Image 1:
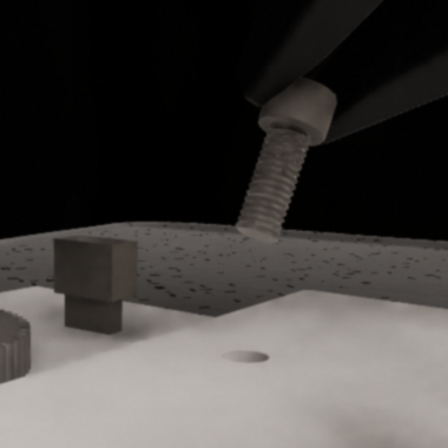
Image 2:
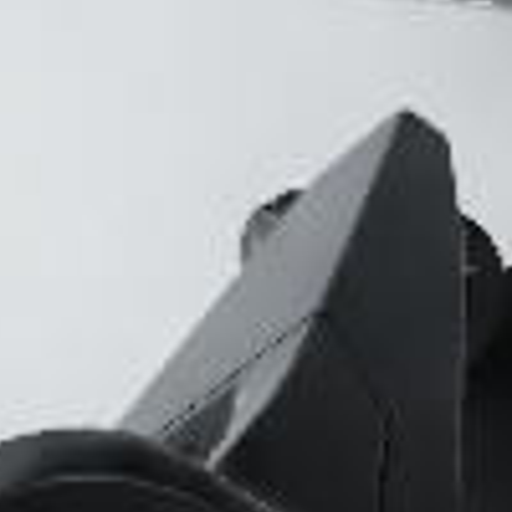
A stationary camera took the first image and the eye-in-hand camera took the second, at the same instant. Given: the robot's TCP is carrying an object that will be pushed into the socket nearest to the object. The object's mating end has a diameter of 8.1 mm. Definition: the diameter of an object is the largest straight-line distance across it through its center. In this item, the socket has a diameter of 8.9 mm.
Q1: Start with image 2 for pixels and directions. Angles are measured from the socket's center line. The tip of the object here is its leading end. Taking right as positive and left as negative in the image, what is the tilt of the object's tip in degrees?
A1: -22°

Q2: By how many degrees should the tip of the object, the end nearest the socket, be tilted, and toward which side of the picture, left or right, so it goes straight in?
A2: 22° to the right

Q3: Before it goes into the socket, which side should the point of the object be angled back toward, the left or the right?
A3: It should be angled back toward the right.

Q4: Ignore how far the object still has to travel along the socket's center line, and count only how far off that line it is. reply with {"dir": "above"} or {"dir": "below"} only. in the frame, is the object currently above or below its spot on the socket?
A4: {"dir": "below"}

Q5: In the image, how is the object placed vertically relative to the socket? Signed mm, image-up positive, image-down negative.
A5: -1 mm

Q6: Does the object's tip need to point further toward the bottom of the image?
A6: Yes

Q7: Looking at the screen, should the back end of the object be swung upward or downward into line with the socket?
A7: upward

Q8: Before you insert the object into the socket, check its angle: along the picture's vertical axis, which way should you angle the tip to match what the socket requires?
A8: Down

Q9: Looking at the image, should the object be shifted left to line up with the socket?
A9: No

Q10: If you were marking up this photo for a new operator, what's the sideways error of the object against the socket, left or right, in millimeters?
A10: Left, 1 mm
